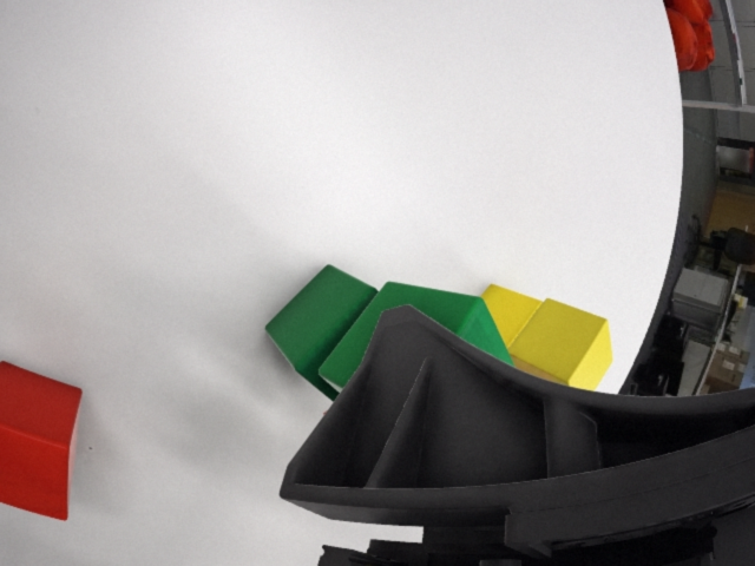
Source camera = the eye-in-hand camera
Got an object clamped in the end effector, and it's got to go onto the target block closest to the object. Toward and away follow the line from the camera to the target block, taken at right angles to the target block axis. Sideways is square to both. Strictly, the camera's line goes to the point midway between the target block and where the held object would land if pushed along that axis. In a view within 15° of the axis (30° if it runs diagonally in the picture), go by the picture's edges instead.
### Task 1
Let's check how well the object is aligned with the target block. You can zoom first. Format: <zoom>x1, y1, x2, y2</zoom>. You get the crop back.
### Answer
<zoom>240, 160, 540, 460</zoom>
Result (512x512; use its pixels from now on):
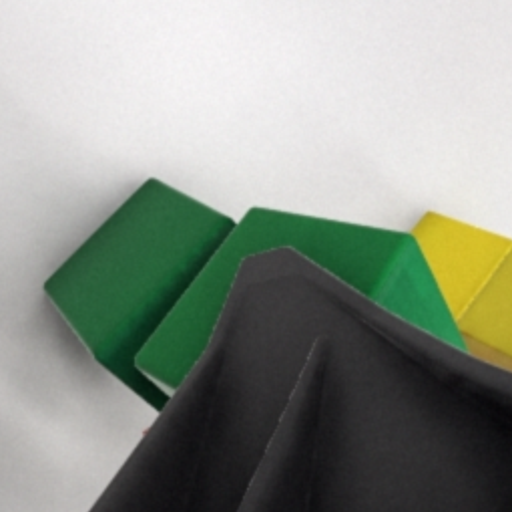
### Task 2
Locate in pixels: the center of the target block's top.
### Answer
(217, 342)
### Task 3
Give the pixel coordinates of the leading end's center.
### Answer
(242, 336)
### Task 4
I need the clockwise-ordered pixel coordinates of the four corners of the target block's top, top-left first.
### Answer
(232, 217), (317, 326), (204, 448), (94, 359)
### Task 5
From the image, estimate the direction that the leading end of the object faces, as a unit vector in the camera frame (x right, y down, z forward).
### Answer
[-0.65, -0.11, 0.75]
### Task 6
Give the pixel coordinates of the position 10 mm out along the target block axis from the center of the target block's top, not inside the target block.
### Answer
(236, 359)
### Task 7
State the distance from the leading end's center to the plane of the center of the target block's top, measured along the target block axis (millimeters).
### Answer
6.5 mm
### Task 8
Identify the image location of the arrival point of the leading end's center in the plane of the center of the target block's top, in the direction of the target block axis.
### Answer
(230, 326)
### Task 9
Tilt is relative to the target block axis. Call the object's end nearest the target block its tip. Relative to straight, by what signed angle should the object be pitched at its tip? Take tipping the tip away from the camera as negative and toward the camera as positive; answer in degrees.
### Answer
-2°
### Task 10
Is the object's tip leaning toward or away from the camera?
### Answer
It's leaning toward the camera.
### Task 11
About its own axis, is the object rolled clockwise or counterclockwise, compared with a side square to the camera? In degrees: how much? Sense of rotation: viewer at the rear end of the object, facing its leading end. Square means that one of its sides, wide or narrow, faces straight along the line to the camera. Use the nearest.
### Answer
clockwise, 20°
